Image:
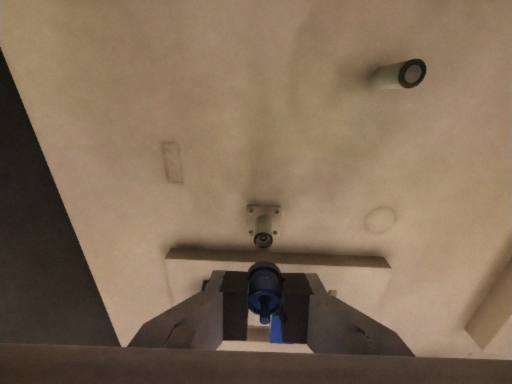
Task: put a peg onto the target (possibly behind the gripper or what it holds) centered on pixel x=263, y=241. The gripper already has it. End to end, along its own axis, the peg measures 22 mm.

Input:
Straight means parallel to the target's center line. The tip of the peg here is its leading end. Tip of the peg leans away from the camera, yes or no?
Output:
Yes

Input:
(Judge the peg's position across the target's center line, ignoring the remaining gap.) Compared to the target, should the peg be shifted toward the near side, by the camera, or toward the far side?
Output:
Toward the near side, 12.6 mm.

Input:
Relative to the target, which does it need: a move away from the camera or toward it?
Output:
toward
